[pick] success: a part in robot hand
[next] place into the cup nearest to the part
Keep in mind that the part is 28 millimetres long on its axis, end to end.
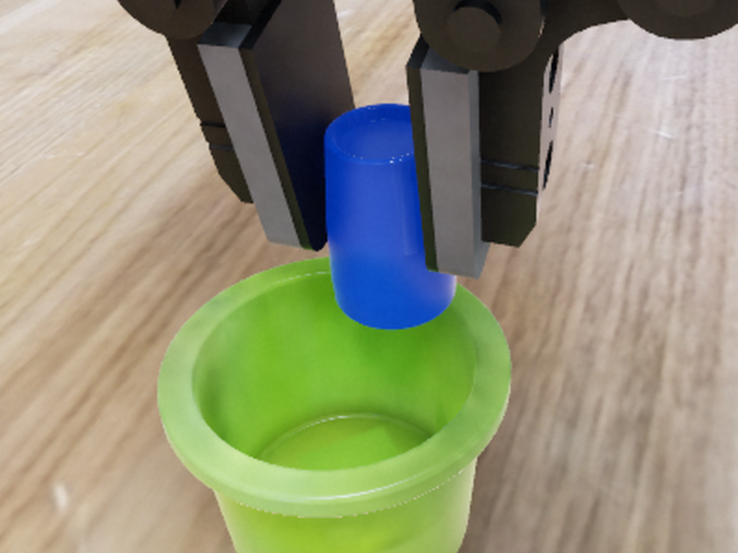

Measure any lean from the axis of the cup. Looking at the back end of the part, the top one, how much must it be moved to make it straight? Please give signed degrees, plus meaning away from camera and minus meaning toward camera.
+3°
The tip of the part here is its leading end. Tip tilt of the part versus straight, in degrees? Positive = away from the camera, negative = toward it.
+3°
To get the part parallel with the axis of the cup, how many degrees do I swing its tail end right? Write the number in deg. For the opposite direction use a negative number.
2
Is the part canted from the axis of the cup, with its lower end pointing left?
no
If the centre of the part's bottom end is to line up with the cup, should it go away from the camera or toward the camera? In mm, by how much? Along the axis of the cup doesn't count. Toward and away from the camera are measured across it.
toward, 8 mm
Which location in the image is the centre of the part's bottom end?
(395, 288)
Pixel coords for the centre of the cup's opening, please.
(335, 356)
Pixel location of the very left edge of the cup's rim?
(192, 367)
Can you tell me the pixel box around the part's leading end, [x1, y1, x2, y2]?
[334, 251, 455, 330]
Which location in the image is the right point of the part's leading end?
(455, 283)
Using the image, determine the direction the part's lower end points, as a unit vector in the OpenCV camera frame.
[0.05, 0.79, 0.62]
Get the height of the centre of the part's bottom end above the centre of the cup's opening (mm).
5 mm
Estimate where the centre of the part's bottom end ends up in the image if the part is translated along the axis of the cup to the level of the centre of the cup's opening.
(396, 314)
